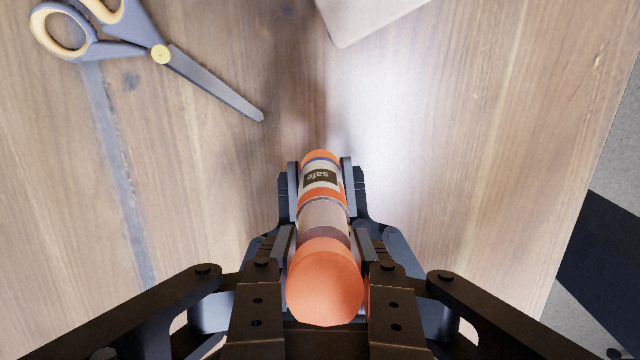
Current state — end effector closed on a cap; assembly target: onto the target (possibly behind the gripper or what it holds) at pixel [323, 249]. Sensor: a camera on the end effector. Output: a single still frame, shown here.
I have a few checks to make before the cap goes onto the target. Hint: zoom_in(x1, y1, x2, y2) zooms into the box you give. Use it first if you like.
zoom_in(210, 160, 410, 360)
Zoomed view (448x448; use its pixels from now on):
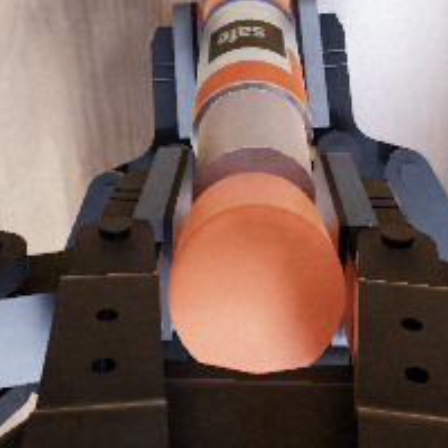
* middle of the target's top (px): [254, 199]
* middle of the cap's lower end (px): [253, 244]
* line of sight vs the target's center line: 35°
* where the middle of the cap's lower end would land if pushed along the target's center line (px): [252, 218]
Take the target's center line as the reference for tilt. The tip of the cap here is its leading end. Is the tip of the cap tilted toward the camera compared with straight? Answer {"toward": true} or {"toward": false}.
{"toward": false}
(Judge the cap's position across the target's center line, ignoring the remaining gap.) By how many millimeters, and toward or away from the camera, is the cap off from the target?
4.4 mm away from the camera.
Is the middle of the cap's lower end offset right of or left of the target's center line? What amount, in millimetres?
left, 0.5 mm
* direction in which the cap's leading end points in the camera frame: [-0.01, 0.01, 1.00]
